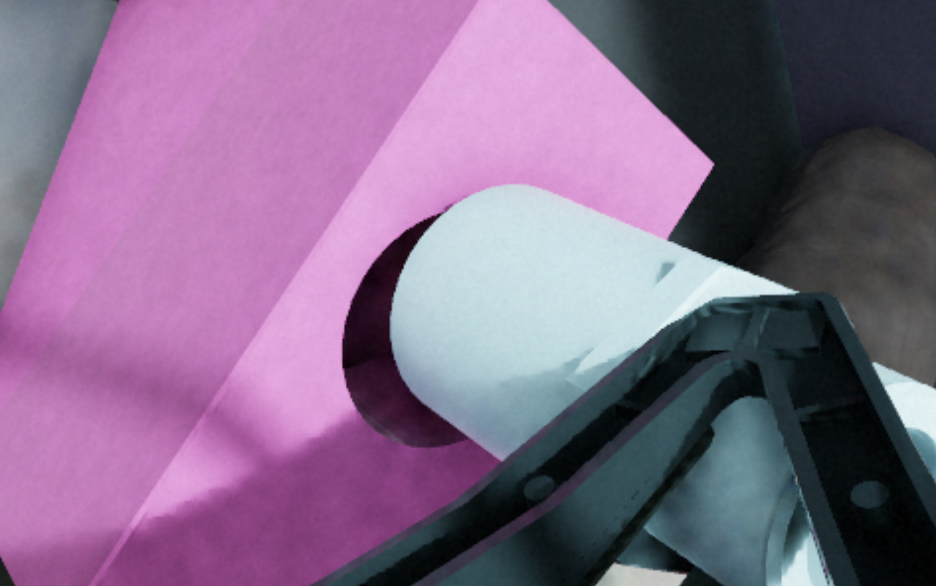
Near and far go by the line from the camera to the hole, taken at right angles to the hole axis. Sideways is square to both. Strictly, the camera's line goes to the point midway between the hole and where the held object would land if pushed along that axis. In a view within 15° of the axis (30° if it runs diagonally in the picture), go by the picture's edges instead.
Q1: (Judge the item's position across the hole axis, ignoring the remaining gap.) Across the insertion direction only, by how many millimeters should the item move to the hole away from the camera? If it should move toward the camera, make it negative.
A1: -1.8 mm

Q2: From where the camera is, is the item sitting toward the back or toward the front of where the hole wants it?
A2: back

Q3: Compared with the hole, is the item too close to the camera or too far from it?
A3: Too far

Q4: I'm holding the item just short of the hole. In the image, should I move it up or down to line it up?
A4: down
